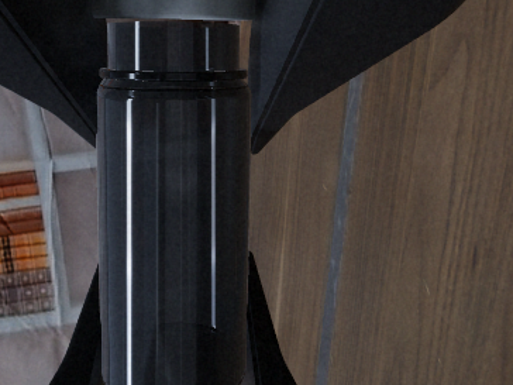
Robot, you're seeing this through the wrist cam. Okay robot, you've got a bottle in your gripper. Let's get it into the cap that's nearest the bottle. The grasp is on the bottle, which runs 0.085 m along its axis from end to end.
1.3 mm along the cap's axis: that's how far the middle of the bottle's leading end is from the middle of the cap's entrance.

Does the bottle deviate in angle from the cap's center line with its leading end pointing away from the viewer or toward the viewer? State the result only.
Away
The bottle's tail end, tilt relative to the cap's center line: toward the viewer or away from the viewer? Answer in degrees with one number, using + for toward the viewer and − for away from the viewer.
2.9
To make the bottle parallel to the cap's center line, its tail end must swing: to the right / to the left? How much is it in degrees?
0.0°
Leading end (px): (174, 24)
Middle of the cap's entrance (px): (174, 19)
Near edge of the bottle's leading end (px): (174, 21)
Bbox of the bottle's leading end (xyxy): [107, 21, 239, 27]
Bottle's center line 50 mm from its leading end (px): (174, 233)
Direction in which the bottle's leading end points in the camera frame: [0.01, -0.99, -0.13]
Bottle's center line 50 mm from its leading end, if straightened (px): (174, 229)
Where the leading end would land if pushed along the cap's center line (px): (174, 19)
